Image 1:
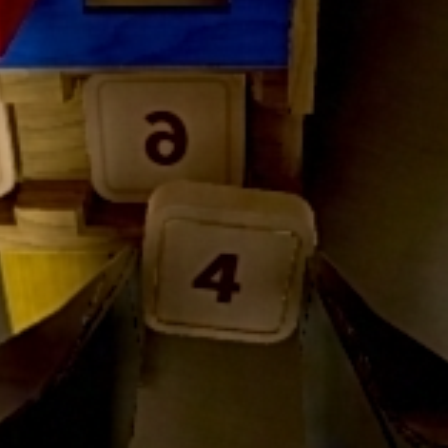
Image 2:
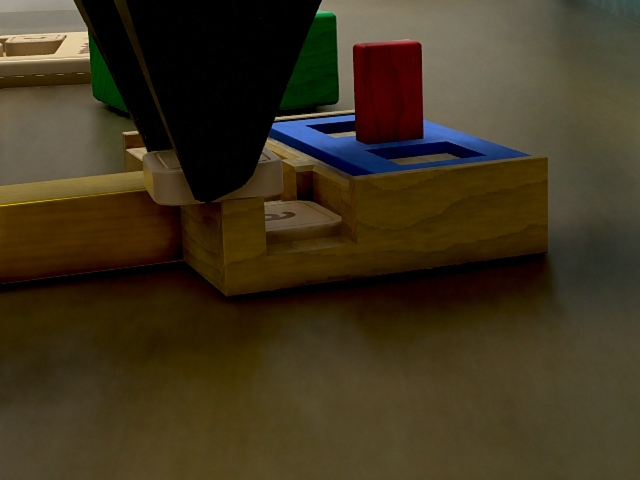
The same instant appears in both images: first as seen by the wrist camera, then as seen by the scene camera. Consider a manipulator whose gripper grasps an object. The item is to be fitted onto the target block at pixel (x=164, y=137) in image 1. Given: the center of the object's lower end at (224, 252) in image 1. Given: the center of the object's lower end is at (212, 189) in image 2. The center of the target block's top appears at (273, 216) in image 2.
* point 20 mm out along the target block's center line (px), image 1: (156, 201)
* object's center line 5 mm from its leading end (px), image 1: (224, 269)
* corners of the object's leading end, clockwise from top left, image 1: (151, 175), (318, 194), (290, 320), (139, 303)
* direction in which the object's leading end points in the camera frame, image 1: [0.01, -0.52, 0.86]
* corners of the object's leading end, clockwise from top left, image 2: (141, 183), (263, 173), (288, 196), (157, 207)
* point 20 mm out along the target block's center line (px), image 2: (269, 130)
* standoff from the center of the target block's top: 10.1 mm
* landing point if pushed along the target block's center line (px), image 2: (215, 234)
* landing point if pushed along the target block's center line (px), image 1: (225, 219)

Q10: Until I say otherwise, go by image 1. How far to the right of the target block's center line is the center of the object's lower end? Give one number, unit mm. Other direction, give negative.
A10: 11.7

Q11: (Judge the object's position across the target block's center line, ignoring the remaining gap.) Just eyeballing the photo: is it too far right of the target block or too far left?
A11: It's too far right.

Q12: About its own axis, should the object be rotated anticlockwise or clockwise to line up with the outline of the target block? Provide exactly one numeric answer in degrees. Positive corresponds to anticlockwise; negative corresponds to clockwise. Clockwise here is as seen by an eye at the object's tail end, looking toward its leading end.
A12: 7.7

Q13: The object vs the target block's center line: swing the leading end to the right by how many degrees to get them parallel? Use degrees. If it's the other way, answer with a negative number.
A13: -0.8

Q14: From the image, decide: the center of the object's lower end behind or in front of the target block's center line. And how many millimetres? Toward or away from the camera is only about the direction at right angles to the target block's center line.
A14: 16.4 mm behind

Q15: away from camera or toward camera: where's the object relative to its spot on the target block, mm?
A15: away from camera, 16.4 mm
